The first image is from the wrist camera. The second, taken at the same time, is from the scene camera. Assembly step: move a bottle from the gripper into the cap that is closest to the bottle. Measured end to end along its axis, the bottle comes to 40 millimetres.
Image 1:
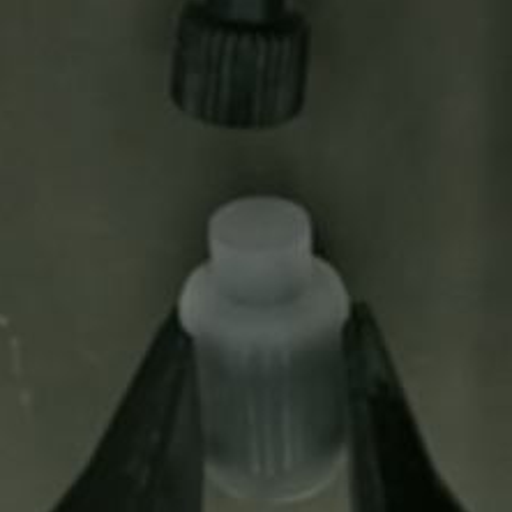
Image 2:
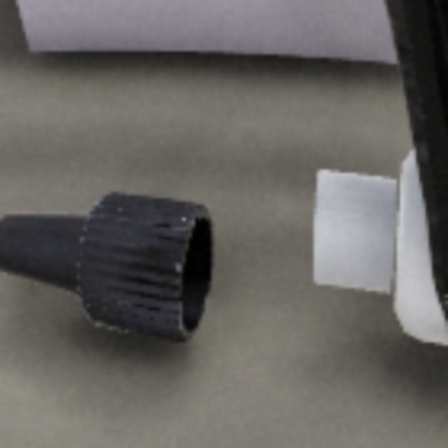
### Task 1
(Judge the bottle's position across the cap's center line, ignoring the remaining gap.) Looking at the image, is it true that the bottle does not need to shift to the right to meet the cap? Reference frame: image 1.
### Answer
Yes
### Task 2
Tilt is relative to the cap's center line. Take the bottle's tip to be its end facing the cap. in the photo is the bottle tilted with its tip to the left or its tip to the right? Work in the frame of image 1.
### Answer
left
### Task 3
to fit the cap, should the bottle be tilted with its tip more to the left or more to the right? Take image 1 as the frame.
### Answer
right
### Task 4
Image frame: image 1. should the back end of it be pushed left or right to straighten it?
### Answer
left
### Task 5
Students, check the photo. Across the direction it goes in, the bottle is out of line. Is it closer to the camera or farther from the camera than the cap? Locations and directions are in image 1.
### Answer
Closer
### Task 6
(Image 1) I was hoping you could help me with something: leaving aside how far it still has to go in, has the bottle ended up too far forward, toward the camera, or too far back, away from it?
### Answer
forward
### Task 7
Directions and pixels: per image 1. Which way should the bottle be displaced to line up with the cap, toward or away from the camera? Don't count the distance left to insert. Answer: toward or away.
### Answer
away
